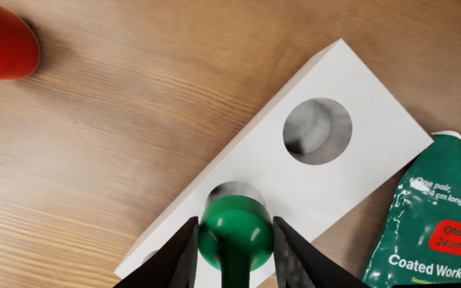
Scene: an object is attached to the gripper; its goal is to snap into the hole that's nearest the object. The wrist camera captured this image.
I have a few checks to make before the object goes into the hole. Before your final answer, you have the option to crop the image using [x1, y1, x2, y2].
[160, 128, 320, 288]
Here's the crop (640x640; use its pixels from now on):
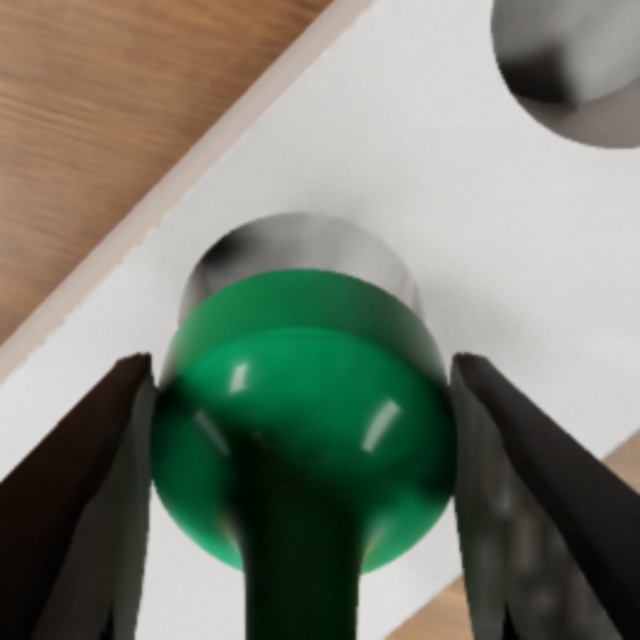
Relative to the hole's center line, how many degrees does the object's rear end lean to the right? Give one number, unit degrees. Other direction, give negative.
0.6
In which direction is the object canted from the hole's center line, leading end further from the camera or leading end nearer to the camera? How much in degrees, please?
6.0° nearer
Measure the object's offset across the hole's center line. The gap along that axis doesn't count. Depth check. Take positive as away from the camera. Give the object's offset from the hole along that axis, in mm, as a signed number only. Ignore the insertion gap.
-1.7
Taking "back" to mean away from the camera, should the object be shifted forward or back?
back
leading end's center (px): (303, 391)
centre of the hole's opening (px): (301, 327)
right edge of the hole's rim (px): (425, 331)
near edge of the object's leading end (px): (306, 267)
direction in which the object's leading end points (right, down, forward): [0.03, -0.31, 0.95]
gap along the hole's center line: 19.8 mm
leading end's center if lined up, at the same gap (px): (299, 401)
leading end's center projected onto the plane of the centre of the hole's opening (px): (304, 318)
